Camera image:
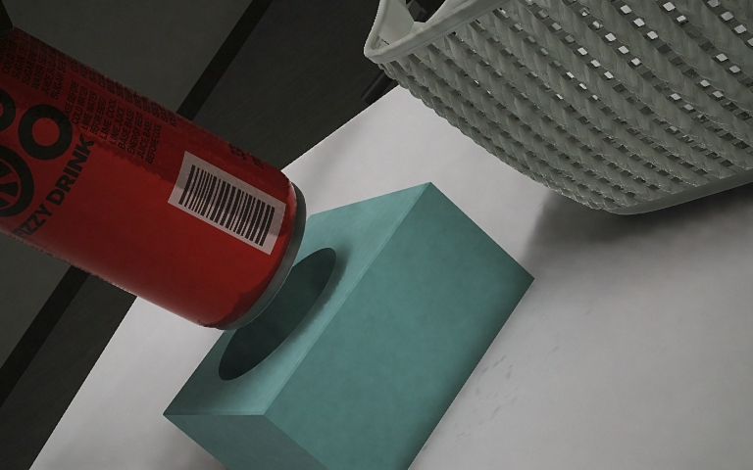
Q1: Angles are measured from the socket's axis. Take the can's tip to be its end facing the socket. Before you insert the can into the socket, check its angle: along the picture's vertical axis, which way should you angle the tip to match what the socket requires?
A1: Down
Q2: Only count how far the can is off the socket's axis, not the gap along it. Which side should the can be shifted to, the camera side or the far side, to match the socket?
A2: The far side, 14.1 mm.
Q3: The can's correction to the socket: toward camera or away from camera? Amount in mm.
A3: Away from camera, 14.1 mm.
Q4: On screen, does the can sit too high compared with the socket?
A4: Yes
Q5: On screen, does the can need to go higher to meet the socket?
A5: No
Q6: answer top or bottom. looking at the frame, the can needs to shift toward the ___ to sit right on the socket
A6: bottom
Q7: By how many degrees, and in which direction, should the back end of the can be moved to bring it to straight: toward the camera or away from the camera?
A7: 10°, away from the camera
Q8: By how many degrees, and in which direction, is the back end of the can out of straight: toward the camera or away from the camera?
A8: 10°, toward the camera
